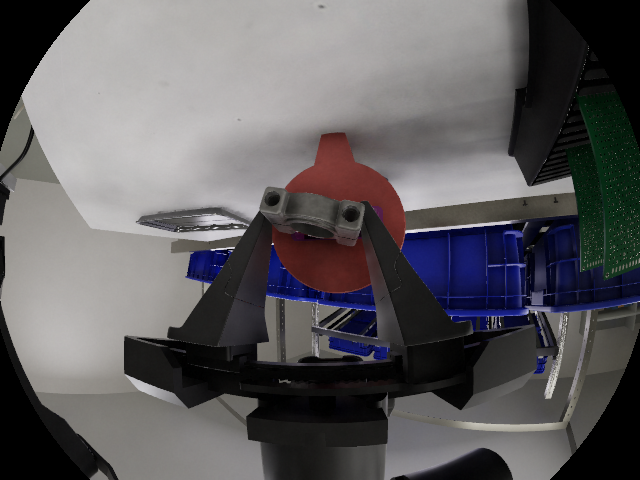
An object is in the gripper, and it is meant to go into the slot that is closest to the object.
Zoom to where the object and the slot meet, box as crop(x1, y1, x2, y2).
crop(270, 160, 460, 350)
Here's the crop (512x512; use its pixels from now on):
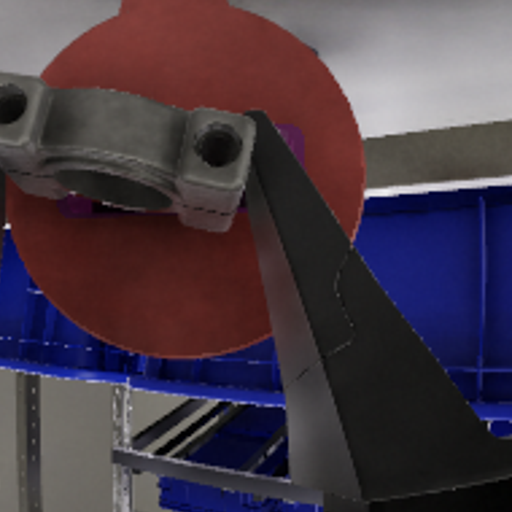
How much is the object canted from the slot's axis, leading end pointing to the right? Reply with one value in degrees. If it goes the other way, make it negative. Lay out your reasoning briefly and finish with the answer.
Leading end at [127, 185]
30 mm back along its center line: [113, 140]
If it were straight, that would be at [96, 158]
The difference has a component of 16.1 px to the right
At about 5.44 px/mm, that's 16.1 / 5.44 = 3.0 mm
Its rear end leans asin(3.0 / 30) = 6° that way, so its leading end points to the left
So: -6
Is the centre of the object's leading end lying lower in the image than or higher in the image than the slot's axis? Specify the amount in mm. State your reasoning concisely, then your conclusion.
Leading end at [127, 185], slot at [179, 169]
Gap along the axis ≈ 2.4 mm
Pushed straight in, it lands at [129, 187]
Its miss has a component of 16.1 px toward the bottom of the picture
Scale that way ≈ 4.3 px/mm
Offset = 16.1 / 4.3 = 3.7 mm
So: 3.7 mm lower
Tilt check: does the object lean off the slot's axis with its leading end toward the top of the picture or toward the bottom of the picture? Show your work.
Leading end at [127, 185]
30 mm back along its center line: [113, 140]
If it were straight, that would be at [96, 158]
The difference has a component of 17.4 px toward the top of the picture
At about 5.42 px/mm, that's 17.4 / 5.42 = 3.2 mm
Its rear end leans asin(3.2 / 30) = 6° that way, so its leading end points toward the bottom of the picture
So: Down
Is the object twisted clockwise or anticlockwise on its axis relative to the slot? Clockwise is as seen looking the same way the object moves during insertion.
Clockwise
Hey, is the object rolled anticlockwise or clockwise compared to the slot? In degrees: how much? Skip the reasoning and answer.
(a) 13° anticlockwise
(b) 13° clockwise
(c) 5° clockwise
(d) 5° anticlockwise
b
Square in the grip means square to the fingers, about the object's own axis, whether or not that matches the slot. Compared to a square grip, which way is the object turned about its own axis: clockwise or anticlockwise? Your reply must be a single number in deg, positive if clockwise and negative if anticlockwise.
+15
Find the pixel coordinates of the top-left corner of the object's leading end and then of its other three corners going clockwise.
[36, 139], [236, 178], [225, 235], [21, 193]
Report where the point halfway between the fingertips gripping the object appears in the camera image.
[127, 125]
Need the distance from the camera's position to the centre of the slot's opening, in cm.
14.1 cm
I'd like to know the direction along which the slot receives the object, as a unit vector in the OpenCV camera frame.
[0.18, 0.12, 0.98]
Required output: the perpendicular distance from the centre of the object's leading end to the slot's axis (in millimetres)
12.0
